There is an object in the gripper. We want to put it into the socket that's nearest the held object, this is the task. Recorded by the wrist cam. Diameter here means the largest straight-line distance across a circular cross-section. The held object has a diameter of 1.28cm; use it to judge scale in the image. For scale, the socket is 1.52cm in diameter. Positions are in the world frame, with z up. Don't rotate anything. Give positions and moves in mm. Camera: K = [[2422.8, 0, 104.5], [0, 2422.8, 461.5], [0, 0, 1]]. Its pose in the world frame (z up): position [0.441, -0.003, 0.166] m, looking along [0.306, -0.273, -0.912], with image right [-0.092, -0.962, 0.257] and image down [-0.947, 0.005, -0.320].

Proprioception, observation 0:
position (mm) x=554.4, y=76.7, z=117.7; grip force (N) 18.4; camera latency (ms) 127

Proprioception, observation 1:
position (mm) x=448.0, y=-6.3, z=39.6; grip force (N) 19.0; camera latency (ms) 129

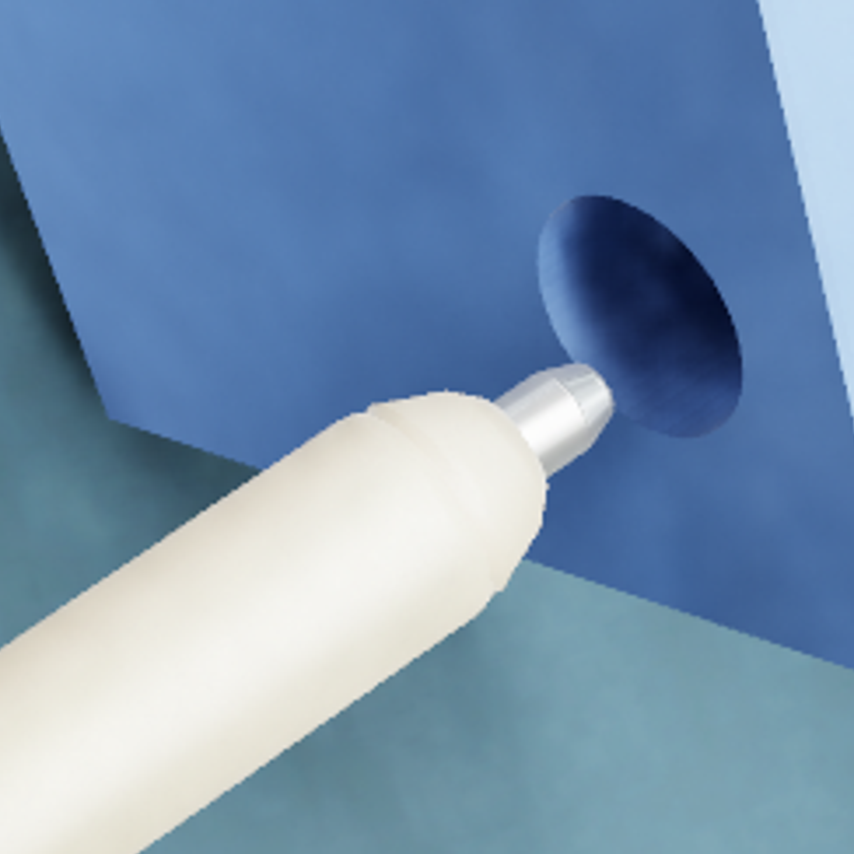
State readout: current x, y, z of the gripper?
x=448.0, y=-6.3, z=39.6
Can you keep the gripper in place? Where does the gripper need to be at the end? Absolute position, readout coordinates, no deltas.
x=448.0, y=-6.3, z=39.6
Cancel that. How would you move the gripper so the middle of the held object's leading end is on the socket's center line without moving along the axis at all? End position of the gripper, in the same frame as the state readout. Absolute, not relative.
x=449.7, y=-5.3, z=39.5
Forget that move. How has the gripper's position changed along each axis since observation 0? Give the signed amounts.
x=-106.4, y=-83.0, z=-78.1
